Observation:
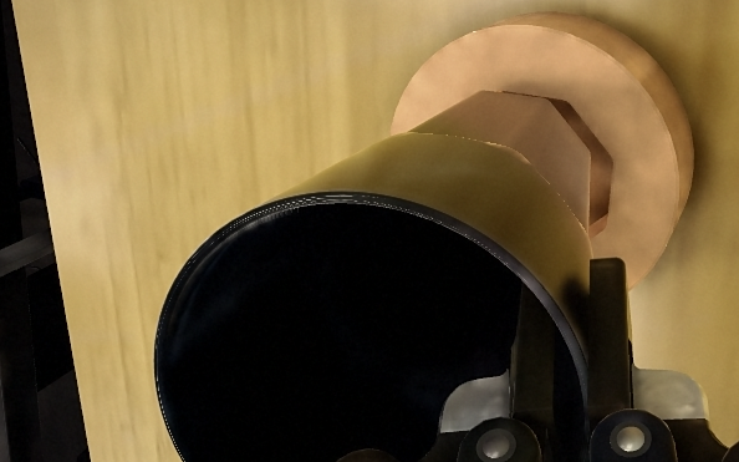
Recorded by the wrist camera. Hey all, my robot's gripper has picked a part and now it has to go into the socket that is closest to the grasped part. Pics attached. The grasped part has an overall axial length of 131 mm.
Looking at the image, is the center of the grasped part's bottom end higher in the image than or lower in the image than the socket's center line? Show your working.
Leading end at [507, 171], socket at [526, 179]
Gap along the axis ≈ 9.2 mm
Pushed straight in, it lands at [517, 162]
Its miss has a component of 15.8 px toward the top of the picture
Scale that way ≈ 2.97 px/mm
Offset = 15.8 / 2.97 = 5.3 mm
=> Higher
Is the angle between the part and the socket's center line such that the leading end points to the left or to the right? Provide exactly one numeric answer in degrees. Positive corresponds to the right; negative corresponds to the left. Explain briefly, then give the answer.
Leading end at [507, 171]
50 mm back along its center line: [471, 231]
If it were straight, that would be at [440, 229]
The difference has a component of 30.0 px to the right
At about 3.62 px/mm, that's 30.0 / 3.62 = 8.3 mm
Its rear end leans asin(8.3 / 50) = 10° that way, so its leading end points to the left
=> -10
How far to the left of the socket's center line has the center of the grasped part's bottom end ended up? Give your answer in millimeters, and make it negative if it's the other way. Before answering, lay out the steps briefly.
Leading end at [507, 171], socket at [526, 179]
Gap along the axis ≈ 9.2 mm
Pushed straight in, it lands at [517, 162]
Its miss has a component of 8.5 px to the left
Scale that way ≈ 2.97 px/mm
Offset = 8.5 / 2.97 = 2.9 mm
=> +2.9
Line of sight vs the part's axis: 21 deg
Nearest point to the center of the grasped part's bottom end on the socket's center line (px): [516, 188]
